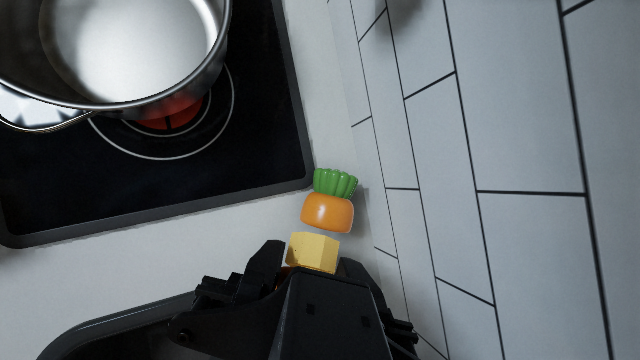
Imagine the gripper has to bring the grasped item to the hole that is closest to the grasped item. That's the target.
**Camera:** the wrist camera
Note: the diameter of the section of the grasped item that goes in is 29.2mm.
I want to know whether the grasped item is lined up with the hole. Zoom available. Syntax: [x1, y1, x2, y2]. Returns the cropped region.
[210, 180, 340, 310]
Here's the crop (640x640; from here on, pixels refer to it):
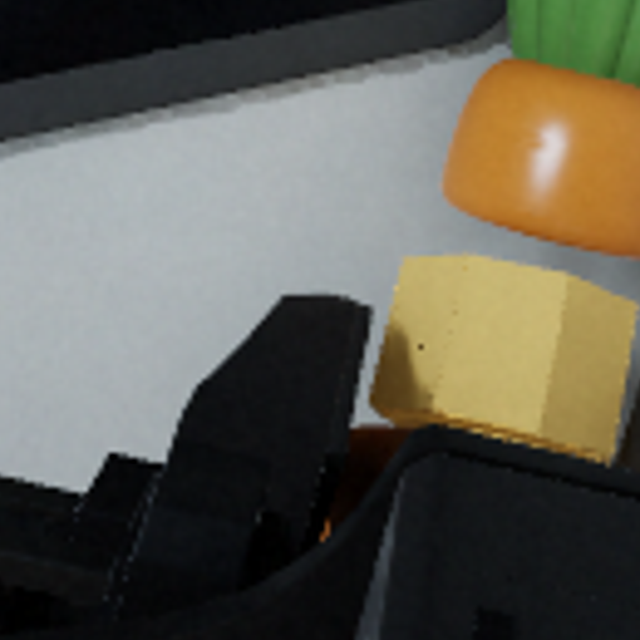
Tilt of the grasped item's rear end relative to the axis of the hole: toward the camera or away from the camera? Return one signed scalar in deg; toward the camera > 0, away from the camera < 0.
21
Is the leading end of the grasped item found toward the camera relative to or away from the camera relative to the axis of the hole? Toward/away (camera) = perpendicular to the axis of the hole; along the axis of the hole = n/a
toward
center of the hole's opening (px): [561, 230]
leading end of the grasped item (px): [520, 291]
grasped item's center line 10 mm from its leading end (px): [504, 371]
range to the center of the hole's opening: 19.0 cm
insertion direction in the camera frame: [0.23, -0.97, 0.06]
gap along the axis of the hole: 6 mm
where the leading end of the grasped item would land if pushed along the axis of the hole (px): [532, 242]
